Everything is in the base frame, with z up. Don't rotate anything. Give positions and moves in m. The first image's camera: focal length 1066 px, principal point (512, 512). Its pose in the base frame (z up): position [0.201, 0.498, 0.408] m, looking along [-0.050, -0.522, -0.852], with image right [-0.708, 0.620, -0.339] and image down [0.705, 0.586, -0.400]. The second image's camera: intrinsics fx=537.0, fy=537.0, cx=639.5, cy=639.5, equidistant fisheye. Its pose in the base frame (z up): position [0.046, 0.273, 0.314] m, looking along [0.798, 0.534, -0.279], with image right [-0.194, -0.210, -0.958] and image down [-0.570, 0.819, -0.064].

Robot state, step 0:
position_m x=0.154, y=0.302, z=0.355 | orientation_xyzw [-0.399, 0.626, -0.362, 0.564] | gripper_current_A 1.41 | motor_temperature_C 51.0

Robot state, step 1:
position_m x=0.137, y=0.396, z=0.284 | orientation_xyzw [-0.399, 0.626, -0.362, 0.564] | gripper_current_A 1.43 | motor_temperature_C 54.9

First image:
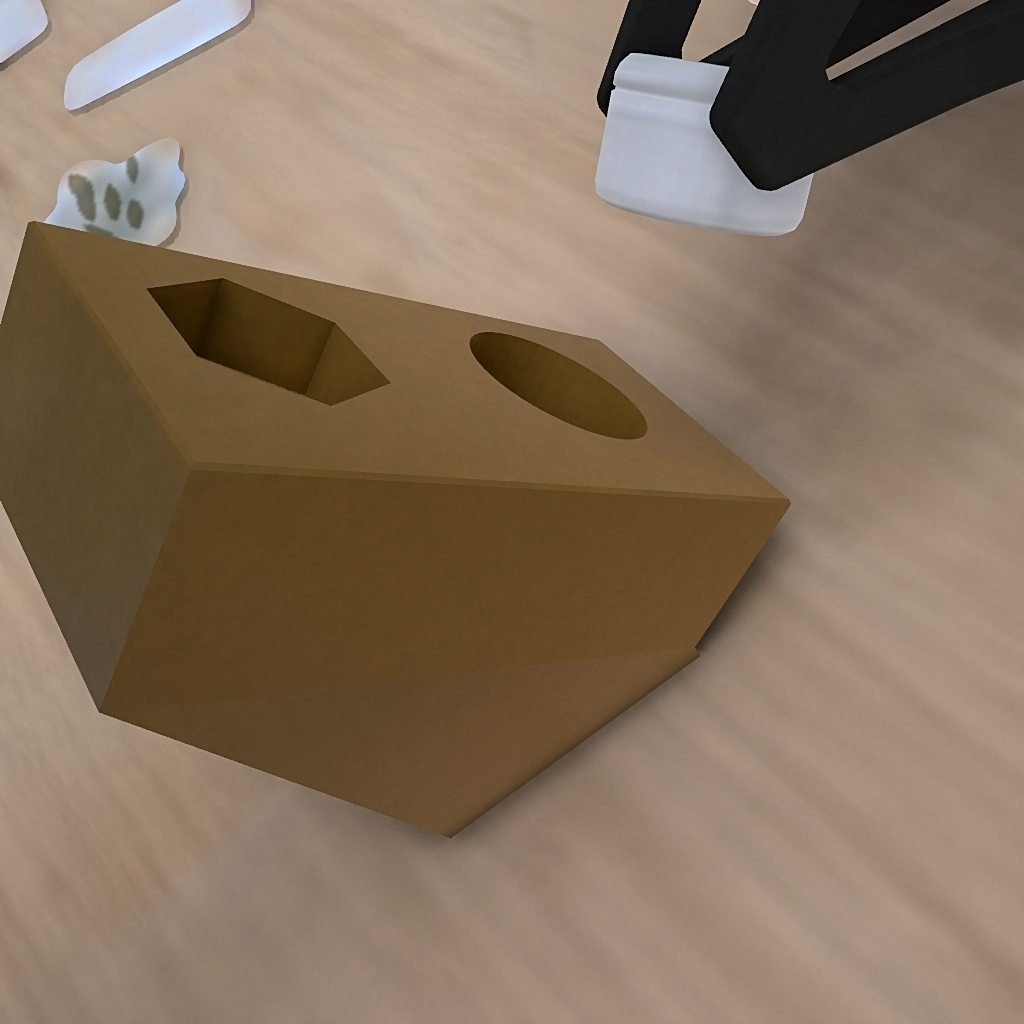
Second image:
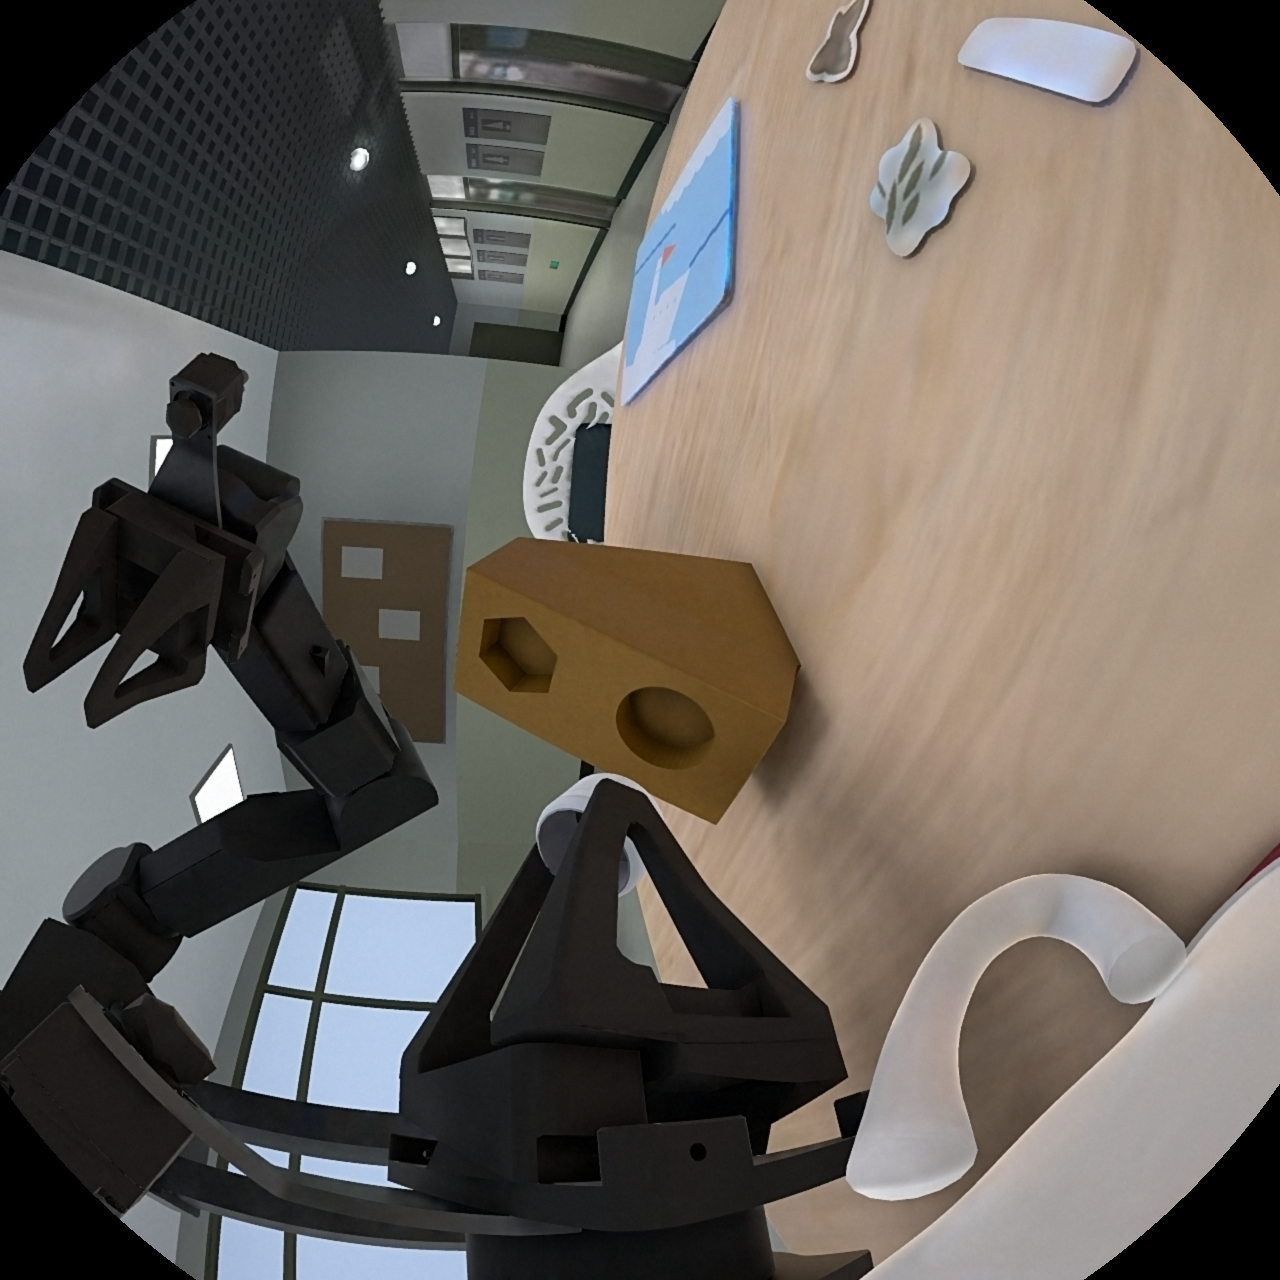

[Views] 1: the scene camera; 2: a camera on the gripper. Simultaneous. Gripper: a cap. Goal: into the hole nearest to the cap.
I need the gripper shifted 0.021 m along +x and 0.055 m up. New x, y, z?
x=0.158, y=0.396, z=0.339
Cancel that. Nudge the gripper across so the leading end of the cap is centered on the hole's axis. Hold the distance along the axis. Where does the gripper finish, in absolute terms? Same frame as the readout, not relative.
x=0.137, y=0.388, z=0.283
